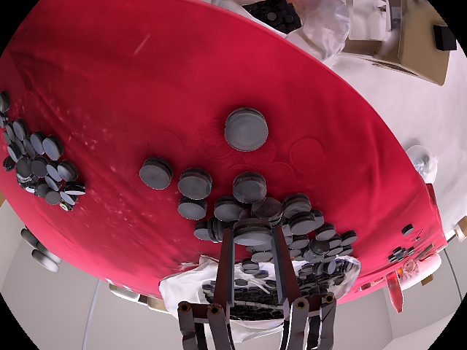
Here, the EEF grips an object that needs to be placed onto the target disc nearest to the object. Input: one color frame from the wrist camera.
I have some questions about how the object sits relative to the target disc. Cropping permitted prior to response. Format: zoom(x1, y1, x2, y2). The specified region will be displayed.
zoom(210, 140, 320, 250)
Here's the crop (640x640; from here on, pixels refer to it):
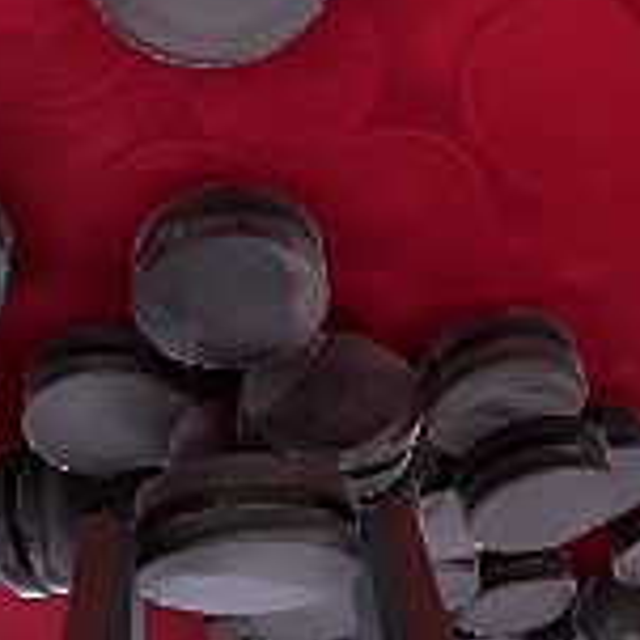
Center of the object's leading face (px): (245, 500)
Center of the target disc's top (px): (231, 306)
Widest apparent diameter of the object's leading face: 221 px
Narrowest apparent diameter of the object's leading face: 88 px
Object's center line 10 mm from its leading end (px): (248, 562)
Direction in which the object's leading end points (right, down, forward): [0.00, -0.77, 0.64]
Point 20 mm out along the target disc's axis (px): (235, 400)
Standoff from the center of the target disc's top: 35.3 mm
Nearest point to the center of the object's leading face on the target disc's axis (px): (239, 482)
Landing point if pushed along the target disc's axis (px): (236, 326)
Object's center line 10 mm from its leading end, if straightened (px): (247, 558)
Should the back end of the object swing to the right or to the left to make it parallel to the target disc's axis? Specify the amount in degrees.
0°
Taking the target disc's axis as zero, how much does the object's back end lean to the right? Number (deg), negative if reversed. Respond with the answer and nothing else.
0
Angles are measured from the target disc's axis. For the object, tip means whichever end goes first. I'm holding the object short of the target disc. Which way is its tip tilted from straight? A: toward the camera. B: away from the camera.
A
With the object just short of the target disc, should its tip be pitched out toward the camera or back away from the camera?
Back away from the camera
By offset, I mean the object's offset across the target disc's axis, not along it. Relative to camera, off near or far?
Far
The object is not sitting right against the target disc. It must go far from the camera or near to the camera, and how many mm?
Near to the camera, by 5.0 mm.
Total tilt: 9°
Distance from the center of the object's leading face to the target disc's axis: 5.0 mm
